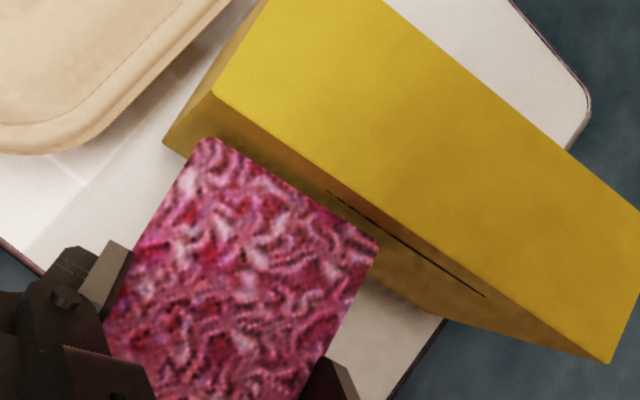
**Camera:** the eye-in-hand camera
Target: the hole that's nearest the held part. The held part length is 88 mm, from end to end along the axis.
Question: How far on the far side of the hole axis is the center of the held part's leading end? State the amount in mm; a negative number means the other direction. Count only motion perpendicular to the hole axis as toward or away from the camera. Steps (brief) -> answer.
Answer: Leading end at [298, 190], hole at [408, 246]
Gap along the axis ≈ 3.3 mm
Pushed straight in, it lands at [304, 179]
Its miss has a component of 8.0 px nearer to the camera
Scale that way ≈ 0.82 px/mm
Offset = 8.0 / 0.82 = 9.8 mm
Answer: -9.8

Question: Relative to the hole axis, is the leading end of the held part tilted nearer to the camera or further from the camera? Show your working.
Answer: If it were straight, the held part would be seen about 78° from end-on
It's seen about 81° from end-on
Its rear end leans 81 - 78 = 3° further from the camera, so its leading end points nearer to the camera
Answer: Nearer

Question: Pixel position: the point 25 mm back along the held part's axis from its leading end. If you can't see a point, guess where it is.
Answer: [250, 273]

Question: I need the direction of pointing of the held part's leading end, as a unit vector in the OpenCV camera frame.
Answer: [0.49, -0.86, 0.16]

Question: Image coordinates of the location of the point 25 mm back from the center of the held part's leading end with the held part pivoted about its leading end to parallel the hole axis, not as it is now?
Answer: [249, 272]
